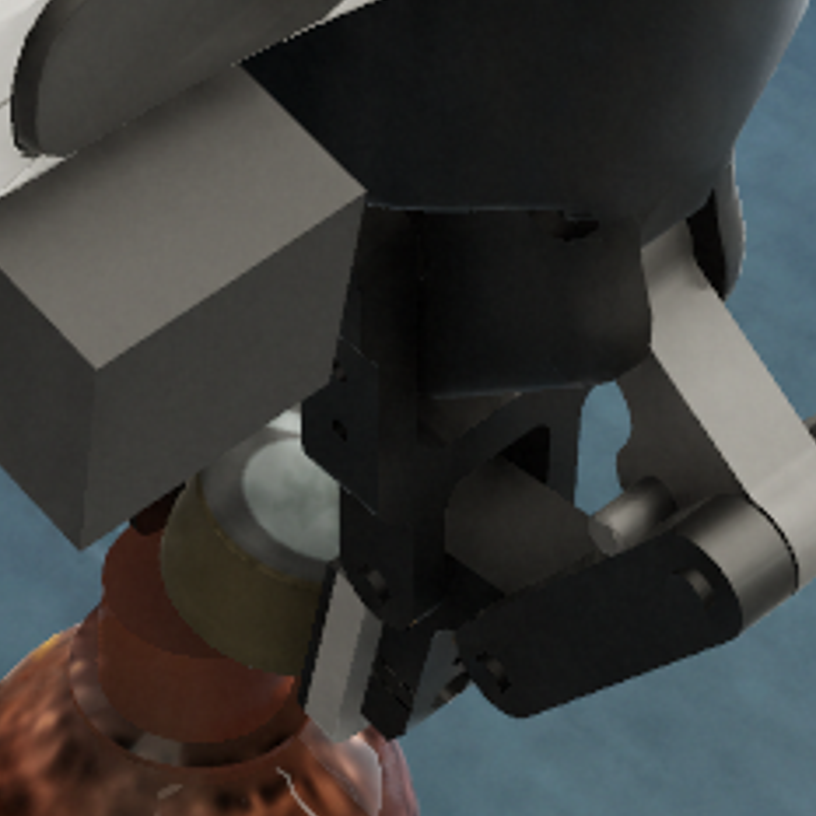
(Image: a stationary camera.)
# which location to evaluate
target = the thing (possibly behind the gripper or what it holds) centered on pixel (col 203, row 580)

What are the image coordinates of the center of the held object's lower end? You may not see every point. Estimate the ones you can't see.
(282, 575)
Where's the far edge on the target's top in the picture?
(211, 504)
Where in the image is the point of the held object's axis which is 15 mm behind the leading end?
(312, 499)
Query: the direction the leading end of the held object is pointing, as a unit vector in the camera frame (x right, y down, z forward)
[-0.21, 0.56, 0.80]
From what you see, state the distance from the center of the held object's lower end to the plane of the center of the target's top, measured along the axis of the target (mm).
4 mm
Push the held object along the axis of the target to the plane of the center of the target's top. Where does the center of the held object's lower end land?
(279, 597)
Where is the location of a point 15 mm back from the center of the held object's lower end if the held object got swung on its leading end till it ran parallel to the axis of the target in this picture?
(291, 491)
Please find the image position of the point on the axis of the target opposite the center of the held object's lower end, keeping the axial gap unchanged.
(205, 557)
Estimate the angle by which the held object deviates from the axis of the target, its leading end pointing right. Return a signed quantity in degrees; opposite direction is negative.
-10
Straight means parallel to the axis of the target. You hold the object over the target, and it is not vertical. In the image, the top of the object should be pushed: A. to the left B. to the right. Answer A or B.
A
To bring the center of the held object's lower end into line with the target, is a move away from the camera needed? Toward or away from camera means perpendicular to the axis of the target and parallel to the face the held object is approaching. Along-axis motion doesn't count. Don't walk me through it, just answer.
yes
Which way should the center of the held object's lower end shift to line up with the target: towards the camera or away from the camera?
away
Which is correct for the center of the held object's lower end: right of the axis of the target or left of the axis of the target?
right
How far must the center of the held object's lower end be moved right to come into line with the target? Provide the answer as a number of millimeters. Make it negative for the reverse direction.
-10
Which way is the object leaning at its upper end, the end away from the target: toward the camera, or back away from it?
Toward the camera
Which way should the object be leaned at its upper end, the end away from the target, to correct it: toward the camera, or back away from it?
Back away from it
